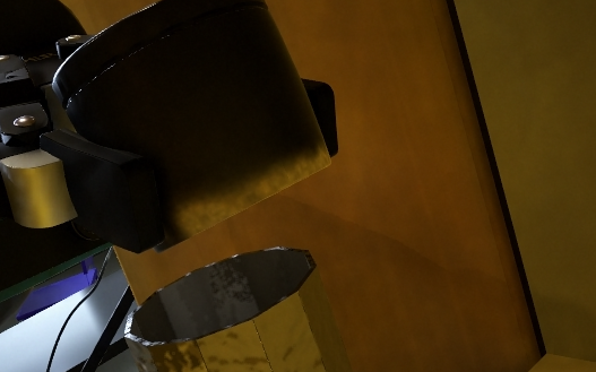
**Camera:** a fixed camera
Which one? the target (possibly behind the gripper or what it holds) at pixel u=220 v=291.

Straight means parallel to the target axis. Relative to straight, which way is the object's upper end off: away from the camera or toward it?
Its upper end is off away from the camera.
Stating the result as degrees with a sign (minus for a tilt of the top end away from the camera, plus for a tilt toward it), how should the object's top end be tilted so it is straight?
+13.7°
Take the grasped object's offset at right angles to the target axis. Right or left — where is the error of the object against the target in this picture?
Right
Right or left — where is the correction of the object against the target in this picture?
Left
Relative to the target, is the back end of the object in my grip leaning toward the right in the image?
No
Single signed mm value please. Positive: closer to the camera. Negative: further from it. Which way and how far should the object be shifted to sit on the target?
12
